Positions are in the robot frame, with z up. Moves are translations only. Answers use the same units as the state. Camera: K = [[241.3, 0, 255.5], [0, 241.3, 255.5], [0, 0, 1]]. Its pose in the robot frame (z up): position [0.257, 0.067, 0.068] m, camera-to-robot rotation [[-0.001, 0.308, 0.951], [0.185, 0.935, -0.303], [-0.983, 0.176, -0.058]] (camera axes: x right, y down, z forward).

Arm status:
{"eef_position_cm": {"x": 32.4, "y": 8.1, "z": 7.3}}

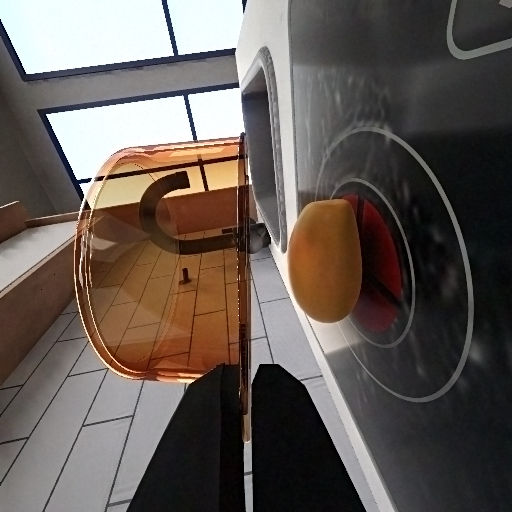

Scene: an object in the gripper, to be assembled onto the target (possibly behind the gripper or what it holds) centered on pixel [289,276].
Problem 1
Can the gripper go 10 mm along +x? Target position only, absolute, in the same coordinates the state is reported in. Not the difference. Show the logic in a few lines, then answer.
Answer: Now at {"x": 32.4, "y": 8.1, "z": 7.3}
Move by {"x": 1.0, "y": 0.0, "z": 0.0}
x: 32.4 + 1.0 = 33.4
y: 8.1 + 0.0 = 8.1
z: 7.3 + 0.0 = 7.3
Answer: {"x": 33.4, "y": 8.1, "z": 7.3}
